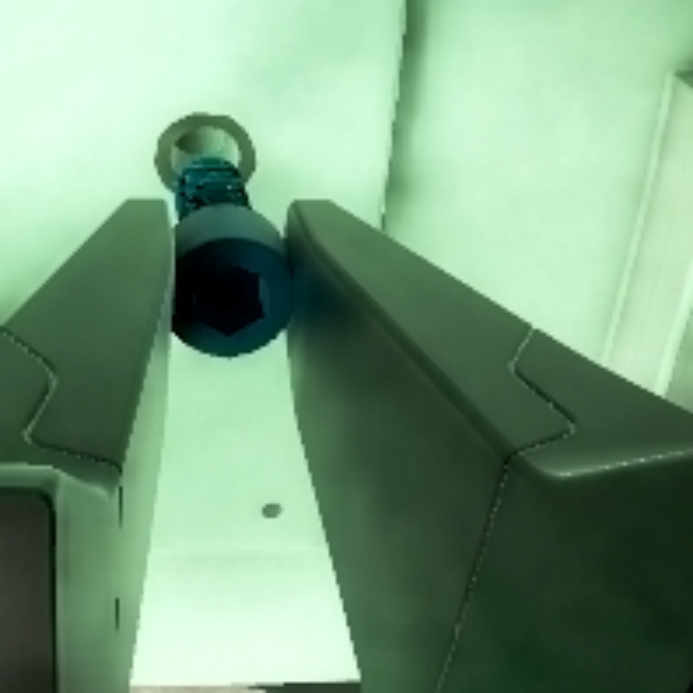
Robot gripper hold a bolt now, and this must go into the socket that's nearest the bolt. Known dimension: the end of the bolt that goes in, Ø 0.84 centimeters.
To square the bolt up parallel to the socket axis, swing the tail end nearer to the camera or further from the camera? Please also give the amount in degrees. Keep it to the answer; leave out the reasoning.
further, 5°
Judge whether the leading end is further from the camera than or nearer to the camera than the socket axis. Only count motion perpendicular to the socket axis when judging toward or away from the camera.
nearer
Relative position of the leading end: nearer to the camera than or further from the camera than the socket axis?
nearer
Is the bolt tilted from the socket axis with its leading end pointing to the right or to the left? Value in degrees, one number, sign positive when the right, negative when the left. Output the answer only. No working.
-1
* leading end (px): (208,188)
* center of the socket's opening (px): (205,158)
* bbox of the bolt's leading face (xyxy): [173, 155, 244, 220]
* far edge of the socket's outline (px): (209,189)
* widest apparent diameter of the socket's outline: 70 px
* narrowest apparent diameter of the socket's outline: 62 px
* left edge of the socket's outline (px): (170,163)
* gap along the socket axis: 12 mm
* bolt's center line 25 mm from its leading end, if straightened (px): (224,307)
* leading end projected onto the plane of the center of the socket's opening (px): (202,143)
